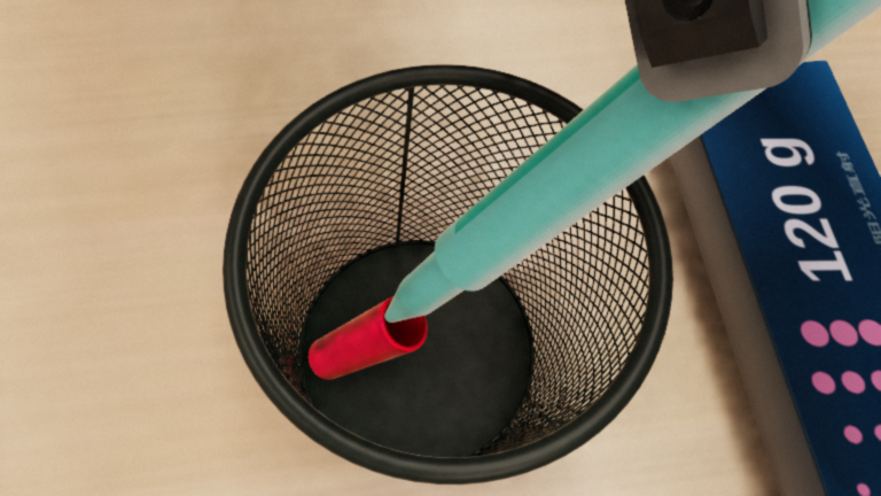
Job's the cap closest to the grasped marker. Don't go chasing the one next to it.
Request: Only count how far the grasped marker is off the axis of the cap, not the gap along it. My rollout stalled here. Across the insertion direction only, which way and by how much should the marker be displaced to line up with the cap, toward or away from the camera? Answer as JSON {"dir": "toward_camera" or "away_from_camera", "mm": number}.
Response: {"dir": "away_from_camera", "mm": 7.4}

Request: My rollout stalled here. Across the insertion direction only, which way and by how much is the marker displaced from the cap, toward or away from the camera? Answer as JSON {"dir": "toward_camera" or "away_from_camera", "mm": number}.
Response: {"dir": "toward_camera", "mm": 7.4}

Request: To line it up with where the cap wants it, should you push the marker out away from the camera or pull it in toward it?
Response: Push out

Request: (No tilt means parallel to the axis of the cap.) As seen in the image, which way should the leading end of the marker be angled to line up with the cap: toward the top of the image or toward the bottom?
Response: top

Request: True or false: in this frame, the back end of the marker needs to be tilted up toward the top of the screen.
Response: False

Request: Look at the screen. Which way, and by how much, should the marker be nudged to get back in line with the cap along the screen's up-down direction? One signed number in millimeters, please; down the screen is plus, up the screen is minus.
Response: +3.1 mm

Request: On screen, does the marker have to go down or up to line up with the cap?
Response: Down

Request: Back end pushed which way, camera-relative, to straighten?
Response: Away from the camera.

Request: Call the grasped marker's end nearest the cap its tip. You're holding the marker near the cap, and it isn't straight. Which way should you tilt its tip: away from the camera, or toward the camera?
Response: toward

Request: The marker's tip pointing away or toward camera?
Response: away
